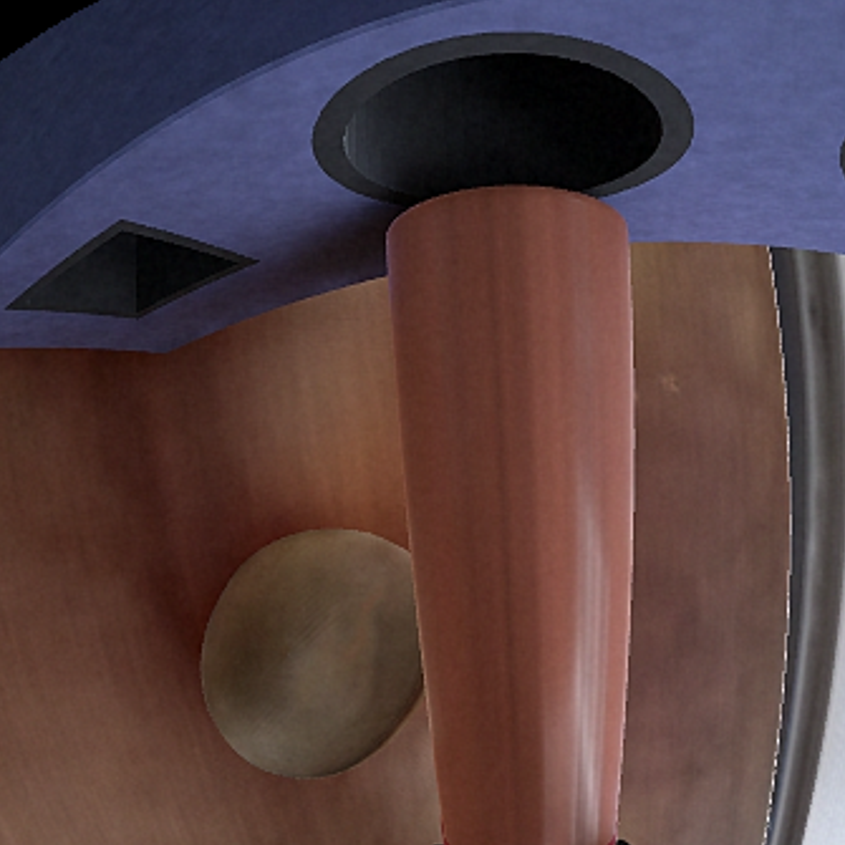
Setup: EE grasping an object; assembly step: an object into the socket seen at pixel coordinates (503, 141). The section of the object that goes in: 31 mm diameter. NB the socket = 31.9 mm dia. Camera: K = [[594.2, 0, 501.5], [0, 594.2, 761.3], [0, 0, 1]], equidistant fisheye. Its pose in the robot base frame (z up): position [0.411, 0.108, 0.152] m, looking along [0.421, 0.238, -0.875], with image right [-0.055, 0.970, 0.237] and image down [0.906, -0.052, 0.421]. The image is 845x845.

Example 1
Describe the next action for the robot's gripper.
Tilt the object's rear end 6° nearer to the camera, pivoting on its leading end. Shift the object 19.1 mm nearer to the camera. Then guide it straight in.
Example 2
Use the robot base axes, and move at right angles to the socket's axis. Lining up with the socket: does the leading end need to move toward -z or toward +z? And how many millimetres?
+z, 18.5 mm
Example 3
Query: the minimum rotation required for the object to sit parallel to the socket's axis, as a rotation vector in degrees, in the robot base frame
[1, -6, -1]
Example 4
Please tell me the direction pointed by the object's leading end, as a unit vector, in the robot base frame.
[-0.99, -0.13, 0.11]
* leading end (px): [506, 221]
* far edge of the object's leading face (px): [508, 250]
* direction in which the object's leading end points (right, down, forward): [-0.05, -0.84, -0.54]
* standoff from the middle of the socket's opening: 1.7 mm
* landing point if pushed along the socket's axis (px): [505, 211]
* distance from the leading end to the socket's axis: 19.1 mm
